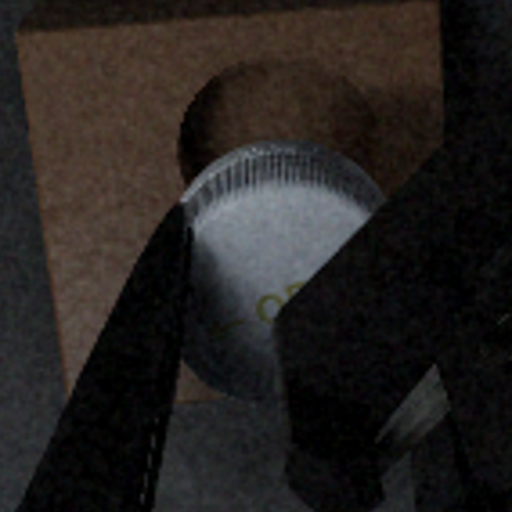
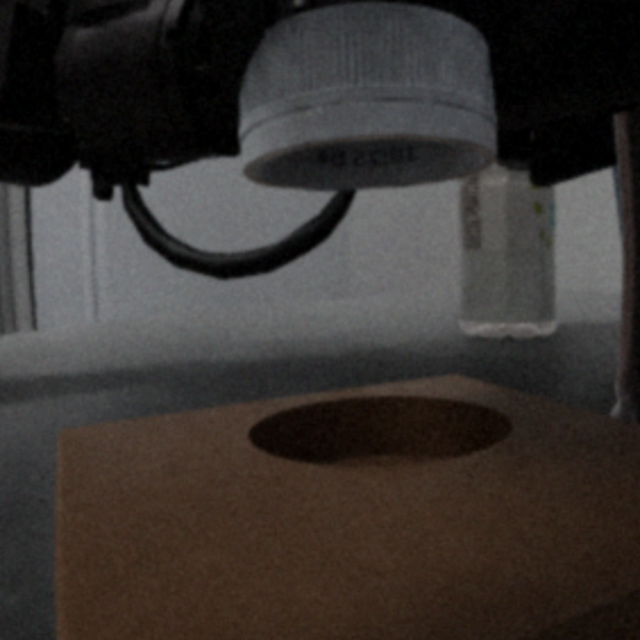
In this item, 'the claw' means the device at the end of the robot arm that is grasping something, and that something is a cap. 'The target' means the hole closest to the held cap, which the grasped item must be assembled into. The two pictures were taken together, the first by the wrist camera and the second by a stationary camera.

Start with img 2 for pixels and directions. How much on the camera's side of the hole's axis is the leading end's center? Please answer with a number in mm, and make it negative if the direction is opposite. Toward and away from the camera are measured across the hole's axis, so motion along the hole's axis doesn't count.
0.3
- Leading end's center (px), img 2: (370, 168)
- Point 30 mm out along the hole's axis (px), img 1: (284, 240)
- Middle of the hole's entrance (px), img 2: (380, 424)

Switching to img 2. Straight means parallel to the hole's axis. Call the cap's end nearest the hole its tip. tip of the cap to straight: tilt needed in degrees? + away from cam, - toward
+4°

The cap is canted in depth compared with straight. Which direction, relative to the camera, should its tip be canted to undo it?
Away from the camera
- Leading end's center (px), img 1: (282, 246)

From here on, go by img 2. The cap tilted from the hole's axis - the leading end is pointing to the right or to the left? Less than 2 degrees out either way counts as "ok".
ok
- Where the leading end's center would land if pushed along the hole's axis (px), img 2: (378, 425)
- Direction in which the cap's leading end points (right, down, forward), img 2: [0.06, 0.98, 0.17]
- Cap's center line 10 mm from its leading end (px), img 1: (285, 280)
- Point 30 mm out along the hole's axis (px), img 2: (371, 177)
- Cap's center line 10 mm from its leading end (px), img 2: (365, 89)
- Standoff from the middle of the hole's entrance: 31.1 mm
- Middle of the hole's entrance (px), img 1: (279, 150)
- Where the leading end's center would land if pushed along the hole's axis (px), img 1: (277, 151)

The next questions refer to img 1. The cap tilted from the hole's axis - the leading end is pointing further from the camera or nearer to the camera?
Further

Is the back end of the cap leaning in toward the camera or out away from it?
toward
